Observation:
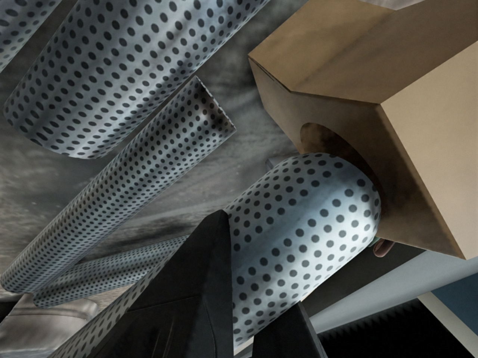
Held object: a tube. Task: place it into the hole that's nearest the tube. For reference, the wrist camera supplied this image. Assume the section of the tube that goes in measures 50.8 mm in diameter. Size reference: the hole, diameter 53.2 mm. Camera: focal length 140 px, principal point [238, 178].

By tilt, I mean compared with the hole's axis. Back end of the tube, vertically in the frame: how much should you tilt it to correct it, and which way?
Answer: 9°, up

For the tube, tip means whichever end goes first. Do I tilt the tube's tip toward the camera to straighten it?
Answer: Yes.

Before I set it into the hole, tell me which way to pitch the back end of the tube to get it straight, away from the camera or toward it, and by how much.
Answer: Away from the camera by 6°

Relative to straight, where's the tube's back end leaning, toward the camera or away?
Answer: It's leaning toward the camera.

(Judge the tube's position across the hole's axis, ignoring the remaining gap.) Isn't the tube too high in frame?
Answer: No
